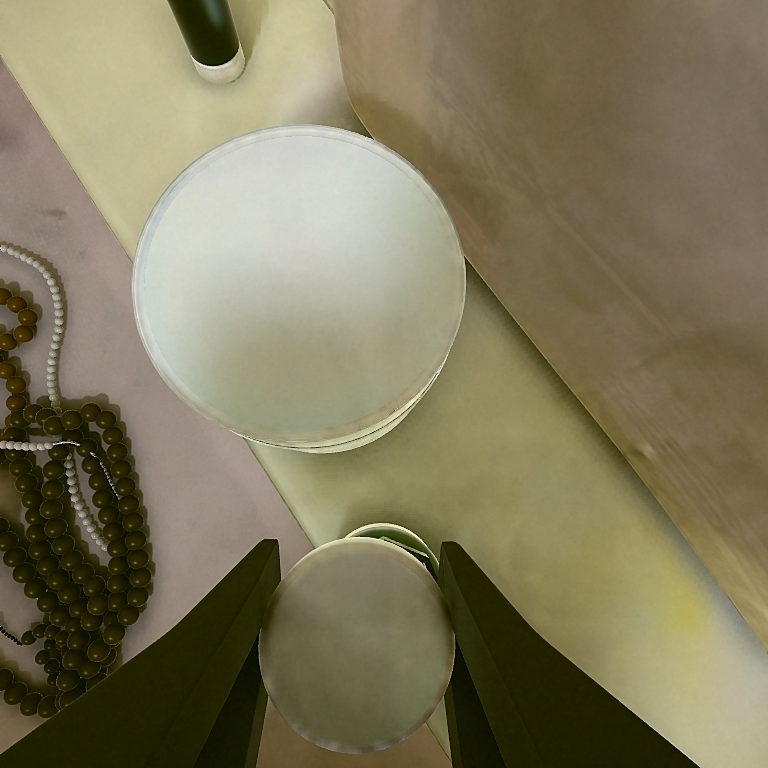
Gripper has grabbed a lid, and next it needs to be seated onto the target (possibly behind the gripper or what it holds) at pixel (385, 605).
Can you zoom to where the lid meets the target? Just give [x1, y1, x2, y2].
[190, 428, 530, 768]
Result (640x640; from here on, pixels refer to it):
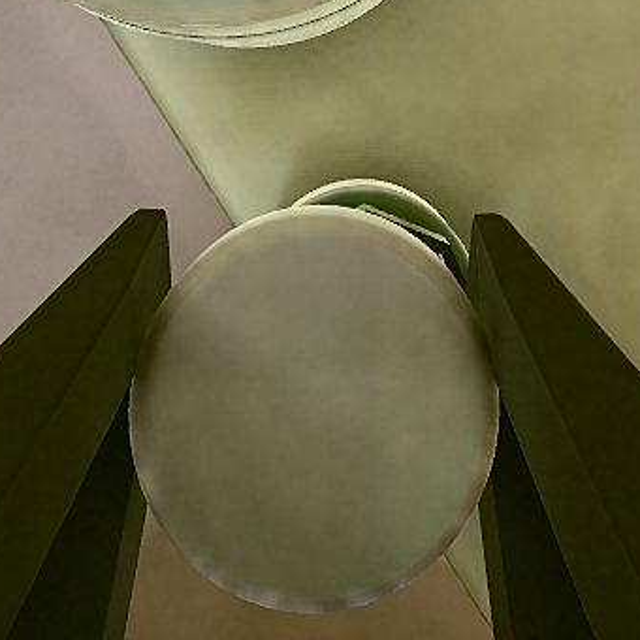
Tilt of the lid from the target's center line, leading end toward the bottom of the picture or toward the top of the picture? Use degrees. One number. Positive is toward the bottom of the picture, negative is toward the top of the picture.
1
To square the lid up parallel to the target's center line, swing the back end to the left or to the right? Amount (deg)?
1 degree right
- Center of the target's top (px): (367, 333)
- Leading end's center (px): (317, 383)
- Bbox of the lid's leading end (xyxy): [144, 204, 488, 574]
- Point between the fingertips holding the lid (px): (319, 257)
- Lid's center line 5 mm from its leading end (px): (315, 398)
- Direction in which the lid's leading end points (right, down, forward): [-0.02, 0.19, 0.98]
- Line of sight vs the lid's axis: 14 degrees
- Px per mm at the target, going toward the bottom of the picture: 9.2
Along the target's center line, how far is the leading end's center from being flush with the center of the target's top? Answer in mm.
Can't tell exactly from nearly end-on: roughly 14 to 28 mm. A side view would settle it.
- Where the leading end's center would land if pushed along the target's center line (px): (319, 331)
